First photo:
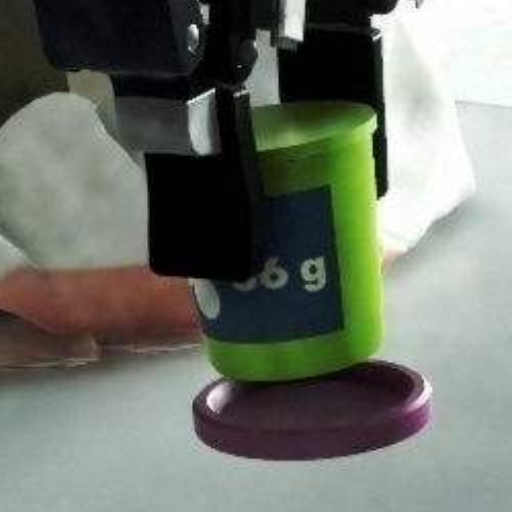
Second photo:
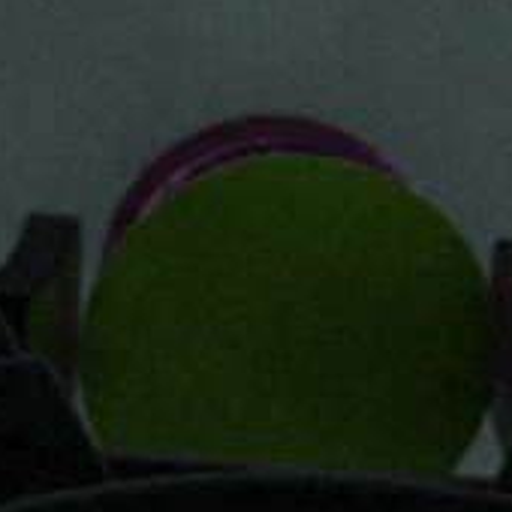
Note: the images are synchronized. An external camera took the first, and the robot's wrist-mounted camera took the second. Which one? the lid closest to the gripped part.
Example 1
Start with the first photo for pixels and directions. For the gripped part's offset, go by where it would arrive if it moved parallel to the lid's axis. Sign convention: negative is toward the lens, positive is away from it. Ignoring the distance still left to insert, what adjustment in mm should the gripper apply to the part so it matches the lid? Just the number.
-1.9

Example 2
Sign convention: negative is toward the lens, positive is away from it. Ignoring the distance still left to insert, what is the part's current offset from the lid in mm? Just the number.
1.9

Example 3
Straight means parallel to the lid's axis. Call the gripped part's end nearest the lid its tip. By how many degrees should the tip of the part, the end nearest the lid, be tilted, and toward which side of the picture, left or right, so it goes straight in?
4° to the left

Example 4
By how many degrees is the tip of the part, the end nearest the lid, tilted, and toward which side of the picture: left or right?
4° to the right

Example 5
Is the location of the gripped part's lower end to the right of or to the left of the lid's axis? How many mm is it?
Left, 2.2 mm
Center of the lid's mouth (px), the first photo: [311, 391]
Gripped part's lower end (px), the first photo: [297, 353]
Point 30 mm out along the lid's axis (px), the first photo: [300, 247]
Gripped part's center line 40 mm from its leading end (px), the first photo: [269, 159]
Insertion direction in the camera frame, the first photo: [0.07, 0.97, 0.24]
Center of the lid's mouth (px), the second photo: [267, 276]
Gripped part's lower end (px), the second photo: [273, 273]
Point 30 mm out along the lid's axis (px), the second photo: [270, 343]
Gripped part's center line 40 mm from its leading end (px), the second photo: [273, 349]
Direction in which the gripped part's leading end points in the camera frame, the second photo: [0.04, -0.10, 0.99]
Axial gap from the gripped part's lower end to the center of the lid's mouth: 7.7 mm
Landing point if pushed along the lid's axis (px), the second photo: [273, 259]
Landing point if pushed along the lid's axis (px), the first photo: [300, 389]

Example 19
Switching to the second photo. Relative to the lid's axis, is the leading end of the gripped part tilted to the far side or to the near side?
Far side

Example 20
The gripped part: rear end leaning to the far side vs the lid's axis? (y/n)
No
